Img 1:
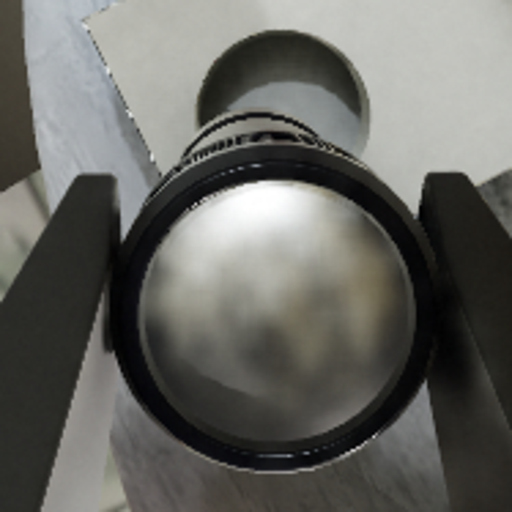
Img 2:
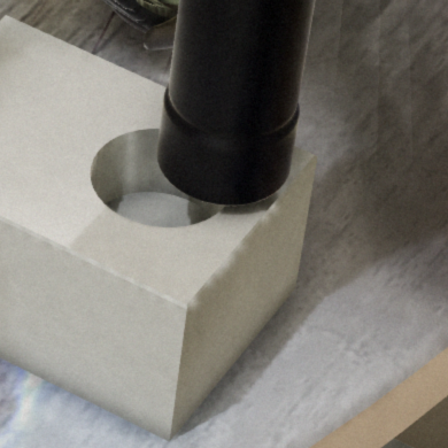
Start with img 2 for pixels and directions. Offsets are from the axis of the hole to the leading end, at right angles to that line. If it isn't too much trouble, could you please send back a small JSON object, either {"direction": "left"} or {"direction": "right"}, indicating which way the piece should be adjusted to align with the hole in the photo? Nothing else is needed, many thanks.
{"direction": "left"}
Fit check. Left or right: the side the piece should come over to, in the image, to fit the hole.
Left
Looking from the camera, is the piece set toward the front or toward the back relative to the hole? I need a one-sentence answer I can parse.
It is set toward the back.
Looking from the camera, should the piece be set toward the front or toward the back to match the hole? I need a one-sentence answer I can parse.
It should be set toward the front.
